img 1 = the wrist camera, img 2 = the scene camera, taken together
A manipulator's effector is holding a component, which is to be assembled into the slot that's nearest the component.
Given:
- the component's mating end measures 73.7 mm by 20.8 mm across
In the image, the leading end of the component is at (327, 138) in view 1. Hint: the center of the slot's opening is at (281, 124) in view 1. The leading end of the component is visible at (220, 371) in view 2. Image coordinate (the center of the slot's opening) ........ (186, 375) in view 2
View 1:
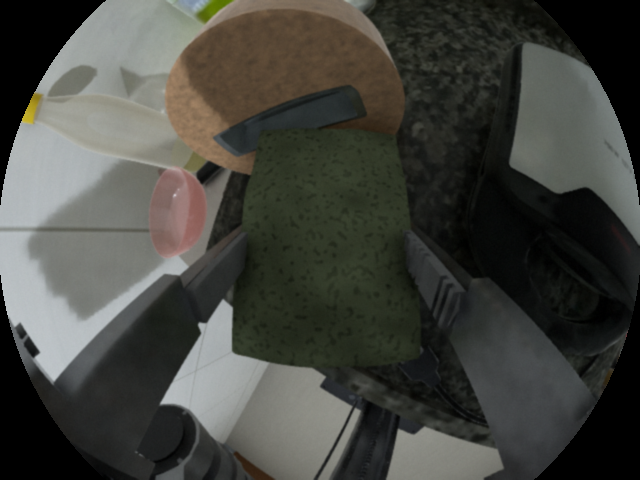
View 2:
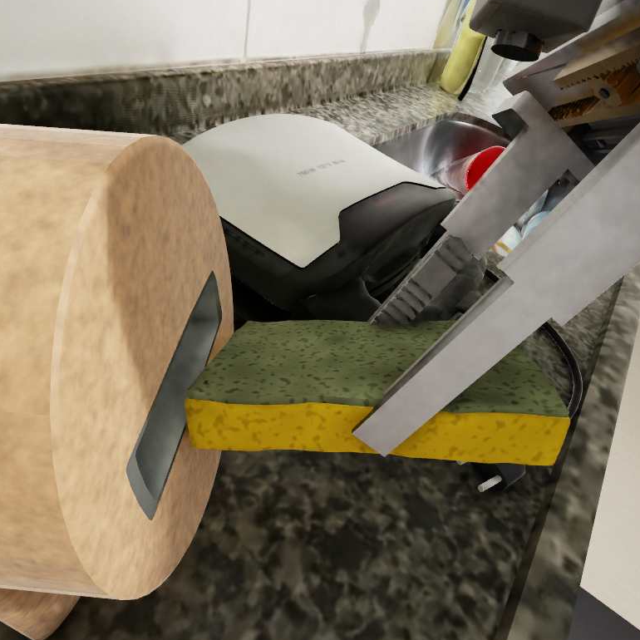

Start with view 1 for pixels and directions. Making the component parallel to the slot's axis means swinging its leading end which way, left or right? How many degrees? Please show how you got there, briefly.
Leading end at (327, 138)
50 mm back along its center line: (326, 223)
If it were straight, that would be at (329, 226)
The difference has a component of 3.9 px left
At about 2.21 px/mm, that's 3.9 / 2.21 = 1.8 mm
Its rear end leans asin(1.8 / 50) = 2° that way, so its leading end points right
Answer: 2° left

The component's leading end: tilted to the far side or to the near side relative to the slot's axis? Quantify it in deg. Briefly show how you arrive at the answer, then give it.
Leading end at (327, 138)
50 mm back along its center line: (326, 223)
If it were straight, that would be at (329, 226)
The difference has a component of 2.1 px to the near side
At about 0.68 px/mm, that's 2.1 / 0.68 = 3.1 mm
Its rear end leans asin(3.1 / 50) = 4° that way, so its leading end points to the far side
Answer: 4° to the far side

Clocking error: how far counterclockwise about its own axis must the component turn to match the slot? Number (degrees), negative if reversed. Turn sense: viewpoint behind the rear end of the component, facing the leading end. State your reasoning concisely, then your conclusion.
Across its leading end, its midline runs from (262, 141) to (392, 140)
Matched to the slot, that would run from (272, 154) to (393, 124)
So it's rolled about 21° clockwise
Answer: 21

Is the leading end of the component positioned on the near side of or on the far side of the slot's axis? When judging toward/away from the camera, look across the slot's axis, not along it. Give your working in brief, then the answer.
View 1: leading end at (327, 138), slot at (281, 124)
View 2: leading end at (220, 371), slot at (186, 375)
Let g be the gap along the axis, d the offset away from view 1's camera, and s the offset to the right in view 1
s ≈ 24.7 mm
In view 1 it looks 5.1 mm out along the axis: 0.74 g + 0.66 d - 0.09 s = 5.1
In view 2 it looks -2.4 mm across the axis (down is positive): 0.94 d - 0.35 s = -2.4
Solving: g = 4.0 mm, d = 6.6 mm
Answer: far side

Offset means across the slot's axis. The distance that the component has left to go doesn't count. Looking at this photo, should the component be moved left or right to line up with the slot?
It should be moved left.

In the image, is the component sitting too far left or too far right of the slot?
Right
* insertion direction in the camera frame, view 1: [-0.01, -0.98, 0.22]
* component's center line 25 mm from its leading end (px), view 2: (287, 374)
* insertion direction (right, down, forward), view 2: [-1.00, -0.09, 0.02]
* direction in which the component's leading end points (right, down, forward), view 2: [-1.00, -0.04, 0.08]
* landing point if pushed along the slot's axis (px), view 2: (210, 370)
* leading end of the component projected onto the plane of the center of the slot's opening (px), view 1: (327, 133)

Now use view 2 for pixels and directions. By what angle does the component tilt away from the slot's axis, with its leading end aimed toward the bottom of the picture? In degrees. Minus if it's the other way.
3

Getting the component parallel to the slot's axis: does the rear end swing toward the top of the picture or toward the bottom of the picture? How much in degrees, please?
3° down
